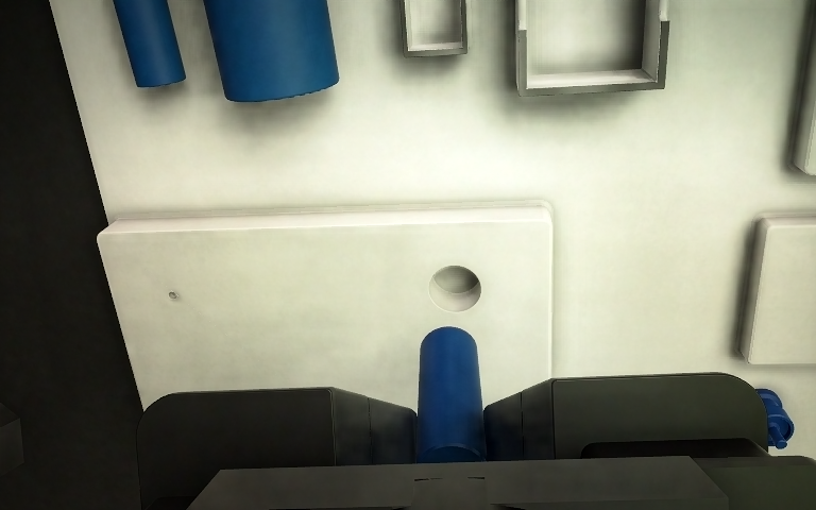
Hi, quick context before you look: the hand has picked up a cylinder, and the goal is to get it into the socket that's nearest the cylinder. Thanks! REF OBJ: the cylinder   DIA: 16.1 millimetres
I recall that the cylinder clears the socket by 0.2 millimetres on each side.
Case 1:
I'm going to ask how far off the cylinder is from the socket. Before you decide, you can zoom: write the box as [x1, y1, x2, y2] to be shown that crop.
[280, 190, 600, 510]
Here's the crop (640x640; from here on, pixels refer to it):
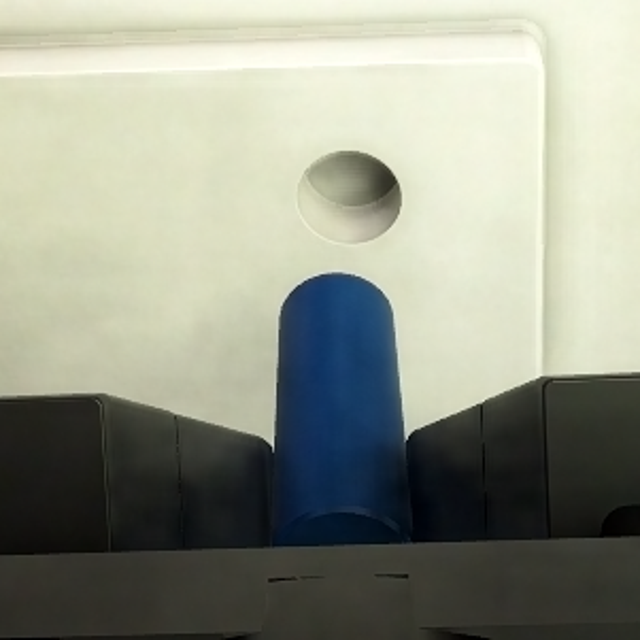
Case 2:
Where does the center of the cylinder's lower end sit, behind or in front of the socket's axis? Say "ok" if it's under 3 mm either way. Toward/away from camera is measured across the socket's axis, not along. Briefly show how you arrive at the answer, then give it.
Leading end at (336, 320), socket at (348, 198)
Gap along the axis ≈ 33.4 mm
Pushed straight in, it lands at (347, 210)
Its miss has a component of 11.5 px away from the viewer
Scale that way ≈ 5.48 px/mm
Offset = 11.5 / 5.48 = 2.1 mm
So: ok
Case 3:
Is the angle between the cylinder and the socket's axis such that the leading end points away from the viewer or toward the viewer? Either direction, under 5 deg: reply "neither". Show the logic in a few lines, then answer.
Leading end at (336, 320)
30 mm back along its center line: (340, 456)
If it were straight, that would be at (323, 452)
The difference has a component of 2.5 px away from the viewer
At about 6.71 px/mm, that's 2.5 / 6.71 = 0.4 mm
Its tail end leans asin(0.4 / 30) = 1° that way, so its leading end points toward the viewer
So: neither
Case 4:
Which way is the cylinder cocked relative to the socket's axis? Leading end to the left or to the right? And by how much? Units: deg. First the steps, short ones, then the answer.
Leading end at (336, 320)
30 mm back along its center line: (340, 456)
If it were straight, that would be at (323, 452)
The difference has a component of 16.6 px to the right
At about 8.27 px/mm, that's 16.6 / 8.27 = 2.0 mm
Its tail end leans asin(2.0 / 30) = 4° that way, so its leading end points to the left
So: left, 4 deg
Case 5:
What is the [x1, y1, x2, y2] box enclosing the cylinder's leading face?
[279, 271, 393, 367]
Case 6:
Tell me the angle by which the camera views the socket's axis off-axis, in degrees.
27 deg
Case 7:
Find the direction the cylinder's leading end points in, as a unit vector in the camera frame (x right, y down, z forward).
[0.04, -0.43, 0.90]
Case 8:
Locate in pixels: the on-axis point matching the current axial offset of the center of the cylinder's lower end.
(338, 307)
